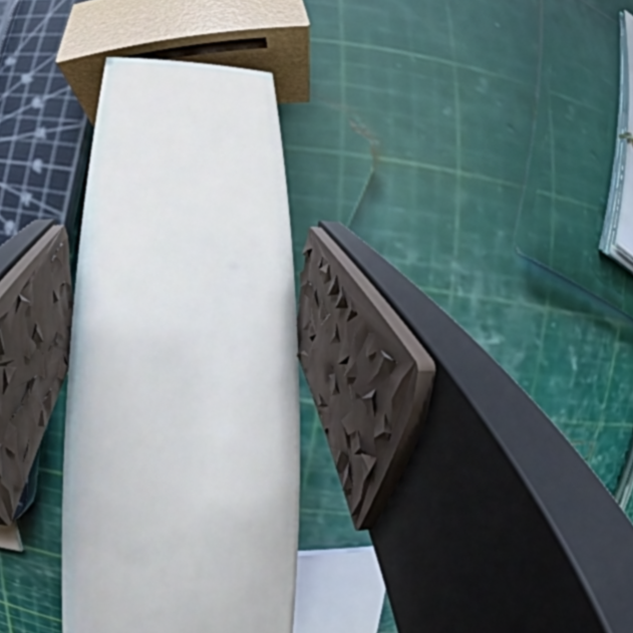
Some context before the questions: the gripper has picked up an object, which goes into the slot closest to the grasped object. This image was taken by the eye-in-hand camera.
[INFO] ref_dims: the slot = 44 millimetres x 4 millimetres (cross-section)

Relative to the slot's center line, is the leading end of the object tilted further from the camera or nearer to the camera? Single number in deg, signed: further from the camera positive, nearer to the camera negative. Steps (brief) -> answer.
Leading end at (189, 64)
50 mm back along its center line: (188, 226)
If it were straight, that would be at (187, 226)
The difference has a component of 0.3 px nearer to the camera
At about 2.5 px/mm, that's 0.3 / 2.5 = 0.1 mm
Its rear end leans asin(0.1 / 50) = 0° that way
=> 0
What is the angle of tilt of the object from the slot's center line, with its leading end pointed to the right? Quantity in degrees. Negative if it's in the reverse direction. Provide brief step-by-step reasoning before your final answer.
Leading end at (189, 64)
50 mm back along its center line: (188, 226)
If it were straight, that would be at (187, 226)
The difference has a component of 1.2 px to the right
At about 5.05 px/mm, that's 1.2 / 5.05 = 0.2 mm
Its rear end leans asin(0.2 / 50) = 0° that way
=> 0
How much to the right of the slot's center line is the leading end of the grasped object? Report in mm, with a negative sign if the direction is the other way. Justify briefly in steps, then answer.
Leading end at (189, 64), slot at (187, 50)
Gap along the axis ≈ 11.1 mm
Pushed straight in, it lands at (189, 39)
Its miss has a component of 1.8 px to the right
Scale that way ≈ 3.66 px/mm
Offset = 1.8 / 3.66 = 0.5 mm
=> 0.5
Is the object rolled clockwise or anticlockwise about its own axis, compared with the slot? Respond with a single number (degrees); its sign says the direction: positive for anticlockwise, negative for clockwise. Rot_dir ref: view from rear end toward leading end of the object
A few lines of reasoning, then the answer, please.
Across its leading end, its midline runs from (106, 60) to (270, 73)
Matched to the slot, that would run from (111, 77) to (272, 55)
So it's rolled about 17° clockwise
=> -17
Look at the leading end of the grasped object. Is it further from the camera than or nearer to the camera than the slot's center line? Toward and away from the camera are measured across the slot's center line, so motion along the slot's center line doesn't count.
Nearer
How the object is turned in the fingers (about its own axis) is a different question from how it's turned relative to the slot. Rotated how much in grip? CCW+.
-6°
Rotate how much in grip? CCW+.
+6°
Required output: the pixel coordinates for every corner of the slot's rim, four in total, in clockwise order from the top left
(110, 58), (266, 37), (267, 48), (115, 68)
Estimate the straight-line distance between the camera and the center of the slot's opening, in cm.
13.5 cm
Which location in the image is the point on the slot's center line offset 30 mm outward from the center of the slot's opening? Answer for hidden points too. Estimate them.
(186, 125)
